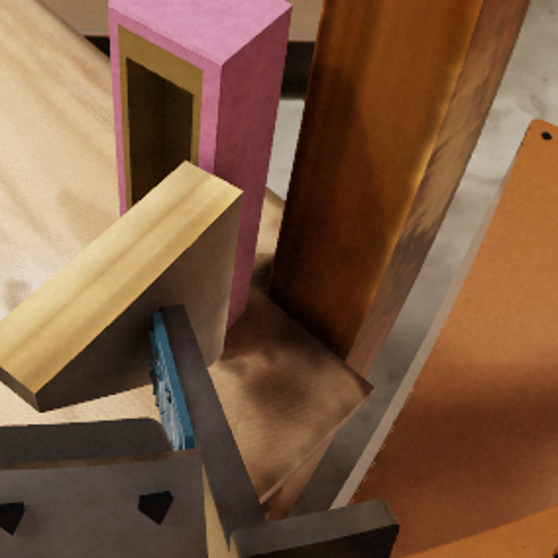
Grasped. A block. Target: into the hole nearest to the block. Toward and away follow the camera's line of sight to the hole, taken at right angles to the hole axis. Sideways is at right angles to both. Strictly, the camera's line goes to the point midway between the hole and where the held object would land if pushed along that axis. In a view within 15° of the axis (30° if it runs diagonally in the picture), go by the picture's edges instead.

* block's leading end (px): x=206, y=268
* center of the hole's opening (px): x=158, y=180
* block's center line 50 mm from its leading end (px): x=94, y=382
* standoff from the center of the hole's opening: 5.6 mm
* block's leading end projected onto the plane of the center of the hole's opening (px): x=217, y=257
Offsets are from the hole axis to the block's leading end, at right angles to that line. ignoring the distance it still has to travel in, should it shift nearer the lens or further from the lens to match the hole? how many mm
nearer the lens, 7.5 mm
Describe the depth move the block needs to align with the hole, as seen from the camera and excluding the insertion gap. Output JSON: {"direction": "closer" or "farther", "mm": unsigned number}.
{"direction": "closer", "mm": 7.5}
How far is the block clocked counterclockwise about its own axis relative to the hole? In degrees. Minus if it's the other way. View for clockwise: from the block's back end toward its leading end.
2
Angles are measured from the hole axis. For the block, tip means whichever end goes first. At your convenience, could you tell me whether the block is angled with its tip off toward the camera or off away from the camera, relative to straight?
Away
